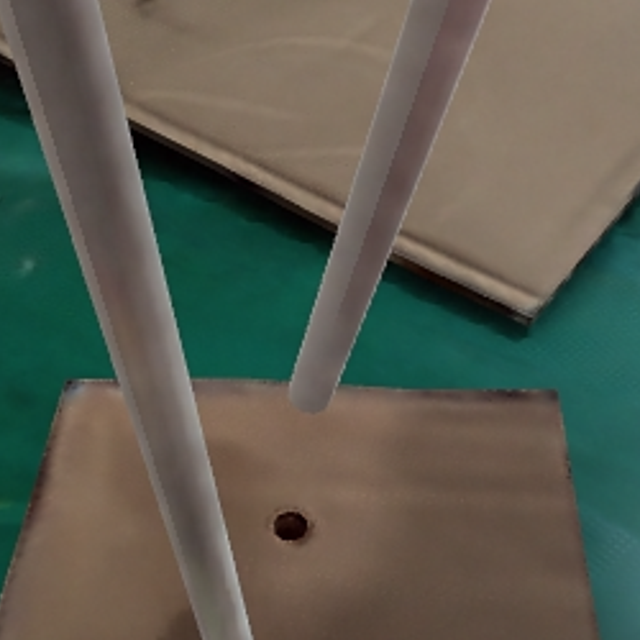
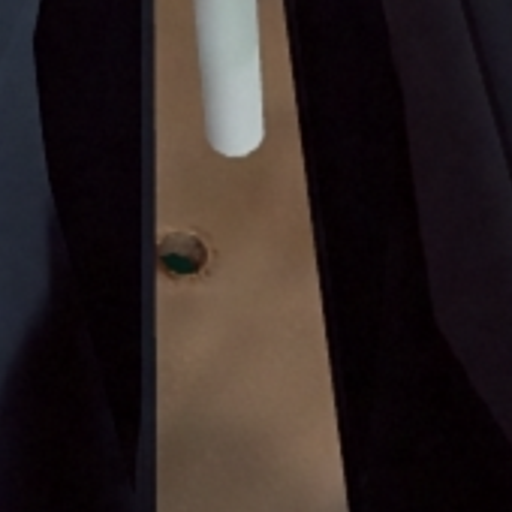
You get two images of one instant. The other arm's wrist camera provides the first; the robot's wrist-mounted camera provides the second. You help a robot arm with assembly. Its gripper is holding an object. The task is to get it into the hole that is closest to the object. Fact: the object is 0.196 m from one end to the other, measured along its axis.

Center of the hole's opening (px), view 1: (290,526)
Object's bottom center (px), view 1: (308,398)
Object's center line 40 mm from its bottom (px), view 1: (416,95)
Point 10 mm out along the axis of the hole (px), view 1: (288,477)
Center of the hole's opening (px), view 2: (182,253)
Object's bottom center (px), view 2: (235,135)
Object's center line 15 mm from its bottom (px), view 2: (227,38)
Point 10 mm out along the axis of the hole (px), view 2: (205,194)
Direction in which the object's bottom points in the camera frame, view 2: [0.08, 0.61, 0.79]
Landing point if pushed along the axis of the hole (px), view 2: (179,276)
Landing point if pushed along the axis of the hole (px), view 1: (308,521)
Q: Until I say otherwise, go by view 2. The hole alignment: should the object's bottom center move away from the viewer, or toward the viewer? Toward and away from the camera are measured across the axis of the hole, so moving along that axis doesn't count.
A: Away
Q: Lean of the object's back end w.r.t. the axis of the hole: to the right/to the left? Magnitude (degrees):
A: Left, 12.4 degrees
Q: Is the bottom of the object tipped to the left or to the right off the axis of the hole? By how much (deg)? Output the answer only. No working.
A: Right, 12.4 degrees
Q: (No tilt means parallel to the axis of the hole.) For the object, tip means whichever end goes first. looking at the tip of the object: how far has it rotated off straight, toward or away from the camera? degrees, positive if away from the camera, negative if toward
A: +9.7°
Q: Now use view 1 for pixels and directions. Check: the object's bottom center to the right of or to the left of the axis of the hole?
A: Right
